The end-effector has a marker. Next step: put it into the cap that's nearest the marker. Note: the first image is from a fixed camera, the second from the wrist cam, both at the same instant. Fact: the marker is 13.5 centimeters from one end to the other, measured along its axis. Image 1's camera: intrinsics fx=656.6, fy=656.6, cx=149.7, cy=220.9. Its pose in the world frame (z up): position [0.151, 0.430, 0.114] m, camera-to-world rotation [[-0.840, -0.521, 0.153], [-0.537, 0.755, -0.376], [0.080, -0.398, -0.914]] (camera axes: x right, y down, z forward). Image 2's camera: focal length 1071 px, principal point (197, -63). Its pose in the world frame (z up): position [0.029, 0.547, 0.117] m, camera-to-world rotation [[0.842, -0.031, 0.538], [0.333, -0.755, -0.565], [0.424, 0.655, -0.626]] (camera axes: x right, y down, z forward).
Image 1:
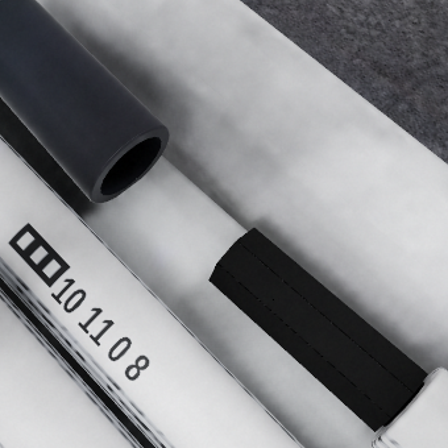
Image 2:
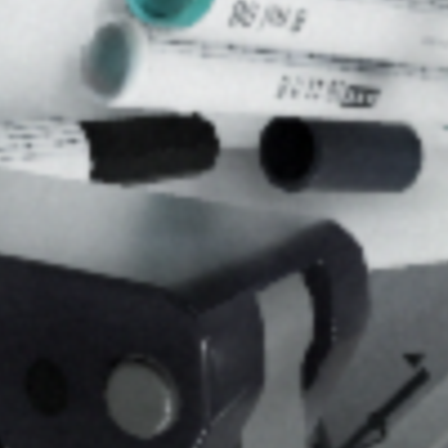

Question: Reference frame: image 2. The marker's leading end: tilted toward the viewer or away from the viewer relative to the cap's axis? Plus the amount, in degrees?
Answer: Away, 3°
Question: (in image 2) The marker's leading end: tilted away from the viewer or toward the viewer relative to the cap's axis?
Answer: Away
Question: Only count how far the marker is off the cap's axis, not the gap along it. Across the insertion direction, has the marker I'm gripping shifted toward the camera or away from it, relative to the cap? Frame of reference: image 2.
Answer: It has shifted away from the camera.
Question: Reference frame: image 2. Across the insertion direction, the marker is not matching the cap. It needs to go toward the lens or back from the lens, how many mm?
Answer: Toward the lens, 5.0 mm.
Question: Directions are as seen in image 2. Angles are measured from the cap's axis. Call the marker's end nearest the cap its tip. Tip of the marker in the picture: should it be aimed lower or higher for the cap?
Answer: lower
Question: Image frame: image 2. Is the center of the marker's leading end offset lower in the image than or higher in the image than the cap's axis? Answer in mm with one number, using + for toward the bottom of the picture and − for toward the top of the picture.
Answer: +0.5
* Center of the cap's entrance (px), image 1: (130, 165)
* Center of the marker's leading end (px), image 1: (234, 255)
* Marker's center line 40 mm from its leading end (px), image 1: (412, 412)
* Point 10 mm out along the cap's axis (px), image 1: (164, 202)
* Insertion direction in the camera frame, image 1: [-0.66, -0.71, 0.25]
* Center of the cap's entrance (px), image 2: (290, 148)
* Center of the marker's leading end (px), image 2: (196, 144)
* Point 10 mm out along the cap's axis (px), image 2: (261, 146)
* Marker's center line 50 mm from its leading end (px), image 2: (12, 164)
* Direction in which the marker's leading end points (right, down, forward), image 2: [0.68, 0.07, 0.73]
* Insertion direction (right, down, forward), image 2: [0.72, 0.18, 0.67]
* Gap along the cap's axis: 25.5 mm
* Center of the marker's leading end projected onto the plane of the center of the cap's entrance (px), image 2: (274, 149)
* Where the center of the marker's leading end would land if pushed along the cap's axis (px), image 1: (144, 161)
